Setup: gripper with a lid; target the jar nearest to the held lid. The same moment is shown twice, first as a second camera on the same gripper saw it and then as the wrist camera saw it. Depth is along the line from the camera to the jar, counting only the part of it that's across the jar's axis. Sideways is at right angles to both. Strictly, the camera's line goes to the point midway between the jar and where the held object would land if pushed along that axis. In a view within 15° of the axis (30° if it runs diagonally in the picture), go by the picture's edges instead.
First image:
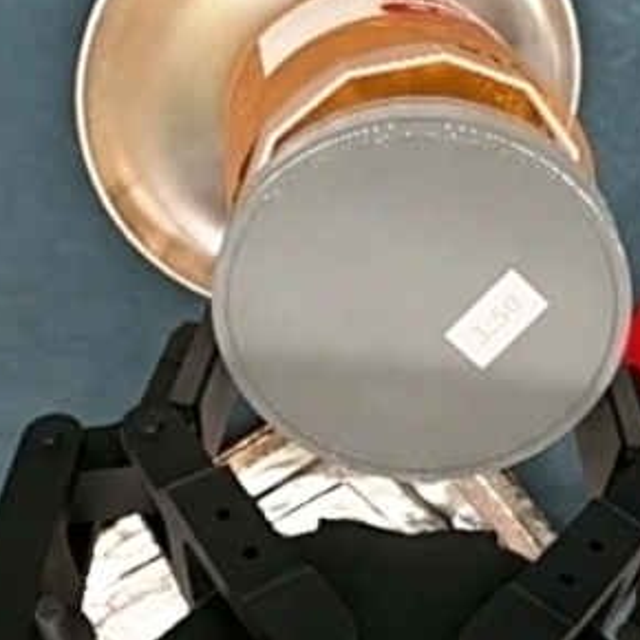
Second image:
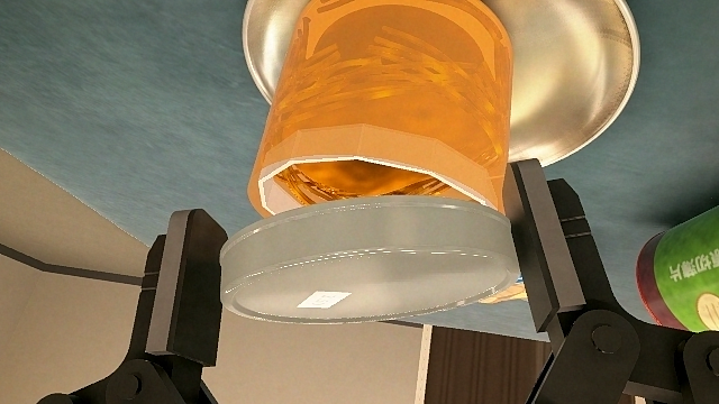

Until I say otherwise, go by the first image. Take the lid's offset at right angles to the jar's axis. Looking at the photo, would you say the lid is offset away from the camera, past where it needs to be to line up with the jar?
Yes

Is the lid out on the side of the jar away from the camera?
Yes

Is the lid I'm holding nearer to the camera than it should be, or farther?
It's farther than it should be.

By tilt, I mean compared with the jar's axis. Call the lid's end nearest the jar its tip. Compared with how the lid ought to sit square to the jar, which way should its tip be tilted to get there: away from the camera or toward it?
Toward it

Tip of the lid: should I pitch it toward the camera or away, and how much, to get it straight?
Toward, 10°

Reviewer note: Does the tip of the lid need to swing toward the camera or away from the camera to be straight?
The tip needs to swing 10° toward the camera.

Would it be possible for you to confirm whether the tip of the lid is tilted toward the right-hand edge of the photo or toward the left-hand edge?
It is tilted toward the right-hand edge.

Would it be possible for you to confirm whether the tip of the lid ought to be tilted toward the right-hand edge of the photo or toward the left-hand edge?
It ought to be tilted toward the left-hand edge.

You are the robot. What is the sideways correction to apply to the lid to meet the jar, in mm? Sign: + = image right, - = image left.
+5.4 mm

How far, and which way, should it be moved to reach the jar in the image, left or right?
5.4 mm right

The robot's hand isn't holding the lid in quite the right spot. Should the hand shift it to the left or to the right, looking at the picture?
It should shift it to the right.
